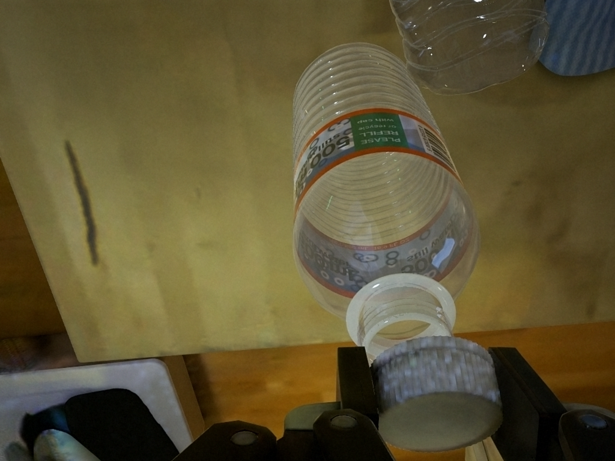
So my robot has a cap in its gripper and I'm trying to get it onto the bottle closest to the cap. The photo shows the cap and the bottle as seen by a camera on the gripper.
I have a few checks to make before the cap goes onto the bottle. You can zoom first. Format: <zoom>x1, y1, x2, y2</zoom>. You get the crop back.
<zoom>240, 171, 530, 461</zoom>
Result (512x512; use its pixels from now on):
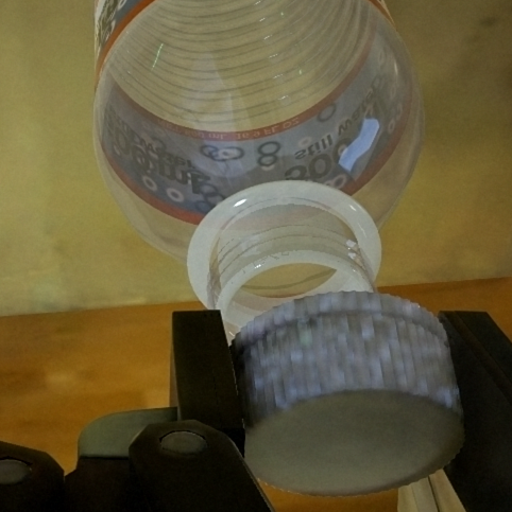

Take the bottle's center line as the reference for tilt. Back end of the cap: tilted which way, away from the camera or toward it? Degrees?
Away from the camera, 13°

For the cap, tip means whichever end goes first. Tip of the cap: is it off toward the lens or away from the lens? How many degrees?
Toward the lens, 13°

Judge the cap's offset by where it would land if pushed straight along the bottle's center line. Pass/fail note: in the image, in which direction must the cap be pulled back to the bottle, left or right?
Left

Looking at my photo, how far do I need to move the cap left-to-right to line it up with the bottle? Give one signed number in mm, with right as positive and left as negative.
-4.6 mm

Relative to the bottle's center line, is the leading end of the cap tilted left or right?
right

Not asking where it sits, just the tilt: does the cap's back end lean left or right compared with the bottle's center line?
left

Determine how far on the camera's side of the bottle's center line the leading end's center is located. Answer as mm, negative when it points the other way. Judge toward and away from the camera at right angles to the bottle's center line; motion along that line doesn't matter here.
8.3

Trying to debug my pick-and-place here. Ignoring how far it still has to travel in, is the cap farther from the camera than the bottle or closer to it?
Closer
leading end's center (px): [335, 351]
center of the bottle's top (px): [296, 318]
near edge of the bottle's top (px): [282, 257]
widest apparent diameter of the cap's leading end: 221 px
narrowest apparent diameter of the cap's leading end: 116 px
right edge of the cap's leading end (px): [446, 336]
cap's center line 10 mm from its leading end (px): [345, 416]
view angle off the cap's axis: 59°

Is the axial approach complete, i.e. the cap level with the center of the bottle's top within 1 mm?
no
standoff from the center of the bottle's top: 16.7 mm
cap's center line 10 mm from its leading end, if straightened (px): [348, 405]
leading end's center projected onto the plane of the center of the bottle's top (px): [316, 273]
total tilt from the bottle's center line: 14°
